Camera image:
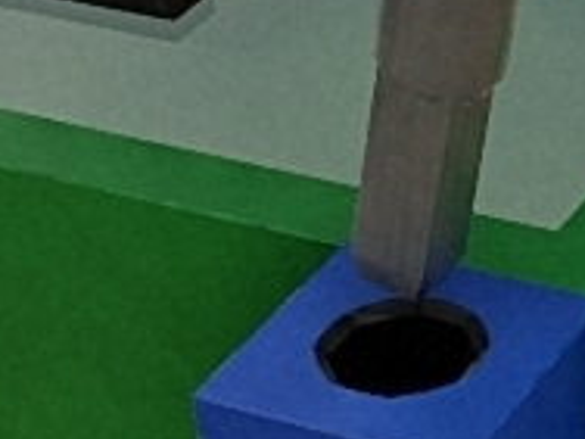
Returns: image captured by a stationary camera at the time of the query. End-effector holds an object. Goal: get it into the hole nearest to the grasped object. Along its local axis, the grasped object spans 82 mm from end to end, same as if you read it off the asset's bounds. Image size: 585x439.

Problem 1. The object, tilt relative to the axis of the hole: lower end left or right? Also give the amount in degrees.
left, 13°
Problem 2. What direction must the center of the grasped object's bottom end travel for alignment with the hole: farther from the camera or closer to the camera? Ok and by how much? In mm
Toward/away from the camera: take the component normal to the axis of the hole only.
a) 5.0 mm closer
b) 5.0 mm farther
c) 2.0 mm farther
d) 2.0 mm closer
a
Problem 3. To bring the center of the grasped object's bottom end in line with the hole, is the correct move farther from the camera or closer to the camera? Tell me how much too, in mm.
closer, 5.0 mm
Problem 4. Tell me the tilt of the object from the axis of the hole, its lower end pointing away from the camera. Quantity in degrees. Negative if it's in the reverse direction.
-2
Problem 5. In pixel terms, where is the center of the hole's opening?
[401, 345]
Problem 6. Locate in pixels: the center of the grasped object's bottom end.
[403, 279]
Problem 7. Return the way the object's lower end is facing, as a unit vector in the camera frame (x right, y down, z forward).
[-0.16, 0.80, 0.58]
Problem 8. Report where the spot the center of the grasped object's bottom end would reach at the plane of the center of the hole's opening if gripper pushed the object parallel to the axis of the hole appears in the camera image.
[407, 315]
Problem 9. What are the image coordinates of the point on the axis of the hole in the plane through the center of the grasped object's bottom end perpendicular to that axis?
[397, 310]
